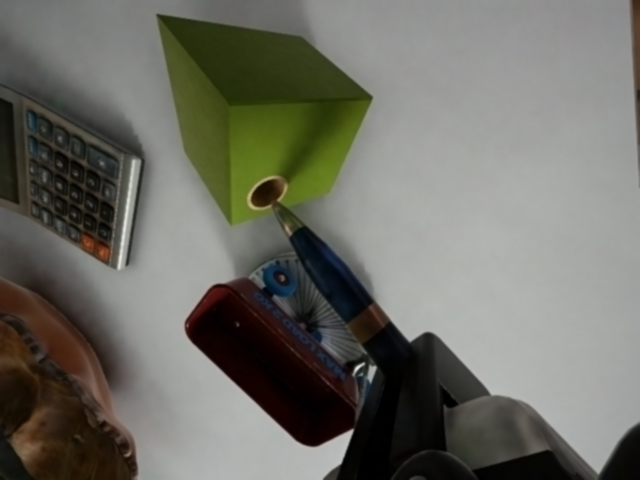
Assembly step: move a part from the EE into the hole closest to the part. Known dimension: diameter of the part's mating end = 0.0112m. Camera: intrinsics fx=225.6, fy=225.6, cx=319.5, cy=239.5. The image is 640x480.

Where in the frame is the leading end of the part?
[273, 202]

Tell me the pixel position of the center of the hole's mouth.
[268, 193]

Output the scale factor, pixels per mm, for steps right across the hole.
3.0

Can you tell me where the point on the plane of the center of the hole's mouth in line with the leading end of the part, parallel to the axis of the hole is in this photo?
[269, 196]

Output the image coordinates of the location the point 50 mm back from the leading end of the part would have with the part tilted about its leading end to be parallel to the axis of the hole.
[368, 331]

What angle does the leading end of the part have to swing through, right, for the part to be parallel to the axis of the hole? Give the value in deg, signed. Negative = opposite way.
1
